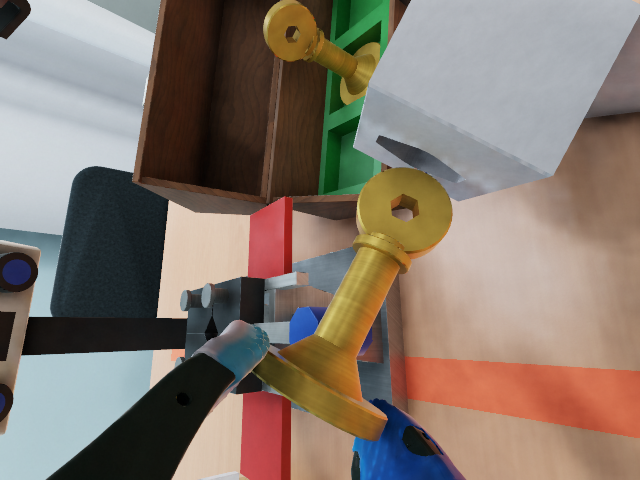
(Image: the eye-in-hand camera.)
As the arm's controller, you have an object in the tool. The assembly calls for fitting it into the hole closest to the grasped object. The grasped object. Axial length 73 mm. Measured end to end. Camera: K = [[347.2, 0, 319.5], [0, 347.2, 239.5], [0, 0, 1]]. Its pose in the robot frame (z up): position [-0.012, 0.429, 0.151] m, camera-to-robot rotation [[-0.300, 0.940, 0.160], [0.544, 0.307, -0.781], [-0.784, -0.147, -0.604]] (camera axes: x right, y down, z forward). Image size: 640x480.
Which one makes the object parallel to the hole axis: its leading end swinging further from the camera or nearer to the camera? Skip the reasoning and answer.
Nearer
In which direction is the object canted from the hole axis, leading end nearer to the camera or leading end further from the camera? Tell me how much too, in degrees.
17° further
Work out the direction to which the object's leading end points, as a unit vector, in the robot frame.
[-0.89, -0.20, -0.41]
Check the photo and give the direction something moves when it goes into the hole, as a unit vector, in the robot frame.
[-0.98, 0.00, -0.22]
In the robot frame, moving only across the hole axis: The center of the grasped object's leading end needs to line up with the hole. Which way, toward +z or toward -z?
+z
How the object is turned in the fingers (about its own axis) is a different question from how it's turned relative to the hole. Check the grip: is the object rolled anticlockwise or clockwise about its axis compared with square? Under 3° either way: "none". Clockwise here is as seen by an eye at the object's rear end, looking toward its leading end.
Anticlockwise
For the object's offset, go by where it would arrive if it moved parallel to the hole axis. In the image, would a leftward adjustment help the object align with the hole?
Yes
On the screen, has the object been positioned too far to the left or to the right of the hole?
It has been positioned too far to the right.
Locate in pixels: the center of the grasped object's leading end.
(420, 177)
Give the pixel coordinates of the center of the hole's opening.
(418, 160)
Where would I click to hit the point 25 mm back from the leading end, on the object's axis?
(386, 243)
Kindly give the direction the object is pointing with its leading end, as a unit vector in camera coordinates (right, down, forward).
[0.48, -0.84, 0.26]
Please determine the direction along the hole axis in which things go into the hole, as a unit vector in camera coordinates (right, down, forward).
[0.46, -0.89, -0.03]
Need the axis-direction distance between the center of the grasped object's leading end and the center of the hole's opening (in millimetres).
4.4
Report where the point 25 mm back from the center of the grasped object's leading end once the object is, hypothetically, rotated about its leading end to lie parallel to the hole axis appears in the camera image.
(383, 247)
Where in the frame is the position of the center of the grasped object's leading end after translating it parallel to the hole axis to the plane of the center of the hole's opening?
(427, 164)
